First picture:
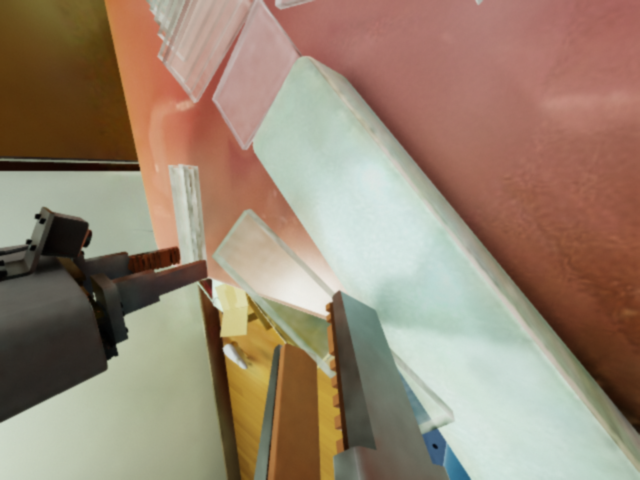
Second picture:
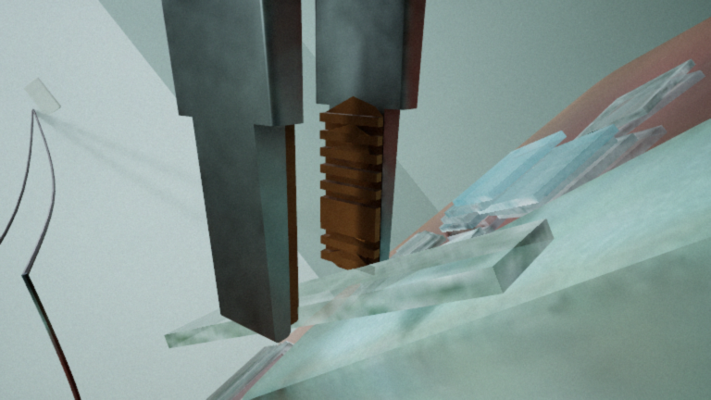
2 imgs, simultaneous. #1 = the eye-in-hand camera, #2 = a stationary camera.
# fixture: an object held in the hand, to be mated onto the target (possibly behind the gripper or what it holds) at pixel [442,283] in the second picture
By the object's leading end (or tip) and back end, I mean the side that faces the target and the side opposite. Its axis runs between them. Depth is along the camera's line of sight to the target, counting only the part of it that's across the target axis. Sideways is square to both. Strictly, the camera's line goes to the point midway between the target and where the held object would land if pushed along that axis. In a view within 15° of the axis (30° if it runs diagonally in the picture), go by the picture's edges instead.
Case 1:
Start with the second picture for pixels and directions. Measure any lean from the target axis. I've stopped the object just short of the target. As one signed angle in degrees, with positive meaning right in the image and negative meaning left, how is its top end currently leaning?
18°
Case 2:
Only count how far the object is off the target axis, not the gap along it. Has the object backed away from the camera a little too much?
No
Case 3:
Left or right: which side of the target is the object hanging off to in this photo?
left
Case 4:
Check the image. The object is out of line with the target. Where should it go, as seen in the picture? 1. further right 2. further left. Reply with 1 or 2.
1
